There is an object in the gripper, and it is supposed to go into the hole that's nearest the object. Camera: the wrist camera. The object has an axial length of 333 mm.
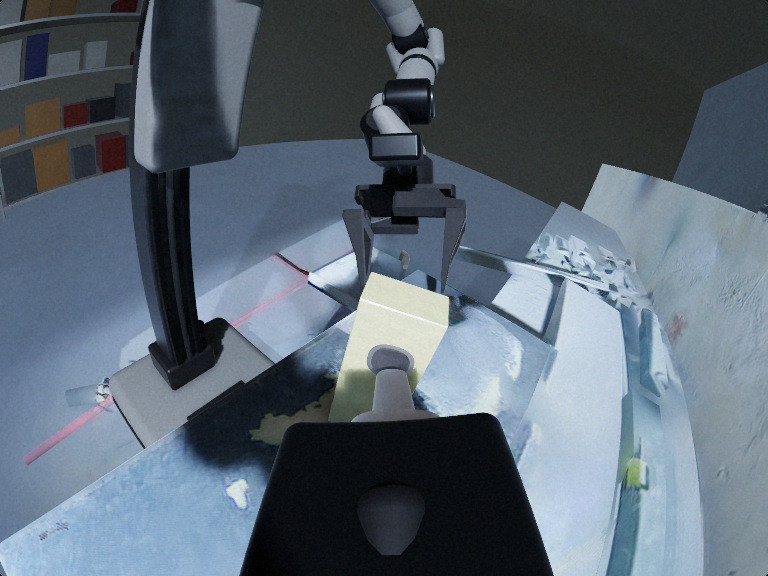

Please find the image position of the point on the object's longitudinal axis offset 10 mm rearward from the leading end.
(392, 393)
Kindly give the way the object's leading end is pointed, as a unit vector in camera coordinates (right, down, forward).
[-0.04, -0.71, 0.71]
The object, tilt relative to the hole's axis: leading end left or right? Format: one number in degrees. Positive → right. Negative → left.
-14
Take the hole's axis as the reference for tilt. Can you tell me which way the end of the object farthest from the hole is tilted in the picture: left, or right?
Right
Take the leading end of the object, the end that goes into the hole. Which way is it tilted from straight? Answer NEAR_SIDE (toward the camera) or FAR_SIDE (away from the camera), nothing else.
NEAR_SIDE
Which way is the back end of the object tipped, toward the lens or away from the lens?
Away from the lens
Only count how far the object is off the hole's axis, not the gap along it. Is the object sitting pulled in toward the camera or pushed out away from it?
Pushed out away from the camera, 2.3 mm.
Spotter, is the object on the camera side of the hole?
No
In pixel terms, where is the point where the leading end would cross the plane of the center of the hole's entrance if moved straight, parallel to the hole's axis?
(393, 366)
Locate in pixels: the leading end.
(391, 376)
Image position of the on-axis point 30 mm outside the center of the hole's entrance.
(380, 405)
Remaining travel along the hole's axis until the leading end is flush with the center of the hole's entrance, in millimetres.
7.8 mm
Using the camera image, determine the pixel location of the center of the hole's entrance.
(390, 362)
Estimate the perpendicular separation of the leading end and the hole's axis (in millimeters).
3.2 mm
